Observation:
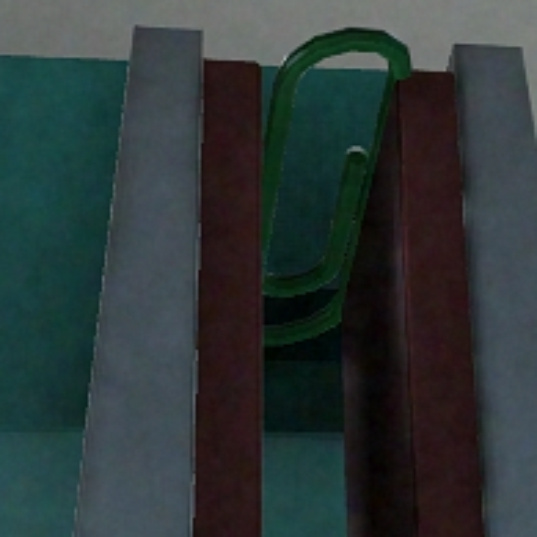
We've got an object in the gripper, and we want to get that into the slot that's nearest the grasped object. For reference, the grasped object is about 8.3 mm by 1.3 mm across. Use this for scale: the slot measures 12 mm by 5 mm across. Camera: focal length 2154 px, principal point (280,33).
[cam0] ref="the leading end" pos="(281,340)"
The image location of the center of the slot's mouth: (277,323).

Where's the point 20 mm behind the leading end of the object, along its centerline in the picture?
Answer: (317,150)
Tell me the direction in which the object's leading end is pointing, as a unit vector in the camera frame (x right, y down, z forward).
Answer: [-0.10, 0.61, 0.79]
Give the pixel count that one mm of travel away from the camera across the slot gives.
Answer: 14.6
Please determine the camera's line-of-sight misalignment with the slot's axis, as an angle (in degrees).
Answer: 29
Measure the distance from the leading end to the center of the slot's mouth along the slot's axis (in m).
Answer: 0.0011
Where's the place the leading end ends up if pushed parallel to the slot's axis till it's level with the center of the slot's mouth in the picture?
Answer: (279,349)
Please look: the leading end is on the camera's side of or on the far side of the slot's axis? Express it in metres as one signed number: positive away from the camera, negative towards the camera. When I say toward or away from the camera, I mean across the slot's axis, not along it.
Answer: -0.0017
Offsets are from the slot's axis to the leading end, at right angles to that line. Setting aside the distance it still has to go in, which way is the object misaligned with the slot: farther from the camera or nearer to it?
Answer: Nearer
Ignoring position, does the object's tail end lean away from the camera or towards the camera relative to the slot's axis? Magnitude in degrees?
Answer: 1° away
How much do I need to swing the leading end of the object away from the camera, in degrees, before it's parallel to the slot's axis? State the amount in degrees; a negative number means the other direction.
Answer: 1
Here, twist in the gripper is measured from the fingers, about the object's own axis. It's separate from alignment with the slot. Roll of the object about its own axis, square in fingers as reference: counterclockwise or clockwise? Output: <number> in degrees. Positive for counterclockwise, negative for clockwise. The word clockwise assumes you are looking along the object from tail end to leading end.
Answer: 11
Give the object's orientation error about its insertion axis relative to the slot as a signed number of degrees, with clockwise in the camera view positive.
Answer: -11°
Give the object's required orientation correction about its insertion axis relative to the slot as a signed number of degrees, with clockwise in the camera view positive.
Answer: 11°
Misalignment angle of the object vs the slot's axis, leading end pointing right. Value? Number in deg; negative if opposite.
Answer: 0
